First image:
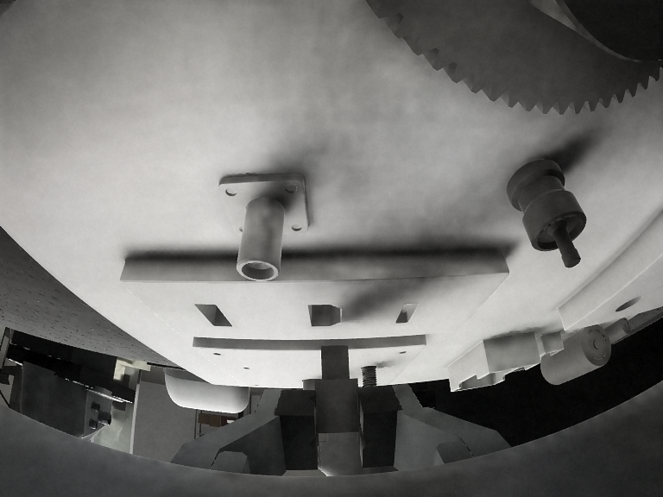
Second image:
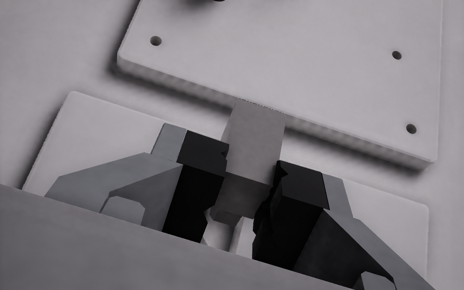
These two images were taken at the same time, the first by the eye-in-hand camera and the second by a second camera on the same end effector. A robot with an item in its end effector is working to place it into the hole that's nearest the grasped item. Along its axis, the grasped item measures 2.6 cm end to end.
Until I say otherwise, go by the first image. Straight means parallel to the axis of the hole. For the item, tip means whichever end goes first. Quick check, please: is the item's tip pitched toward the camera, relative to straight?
Yes
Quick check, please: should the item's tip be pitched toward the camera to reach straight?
No
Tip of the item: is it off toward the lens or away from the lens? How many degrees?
Toward the lens, 10°
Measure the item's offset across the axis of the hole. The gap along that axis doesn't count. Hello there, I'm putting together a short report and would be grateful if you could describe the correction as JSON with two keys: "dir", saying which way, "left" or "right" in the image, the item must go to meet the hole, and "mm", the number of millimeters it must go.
{"dir": "left", "mm": 3}
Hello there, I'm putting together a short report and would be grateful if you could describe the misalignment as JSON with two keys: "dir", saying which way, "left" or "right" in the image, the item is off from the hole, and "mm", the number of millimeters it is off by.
{"dir": "right", "mm": 3}
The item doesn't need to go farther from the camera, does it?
No, it doesn't.
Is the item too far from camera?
Yes
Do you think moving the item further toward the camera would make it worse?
No
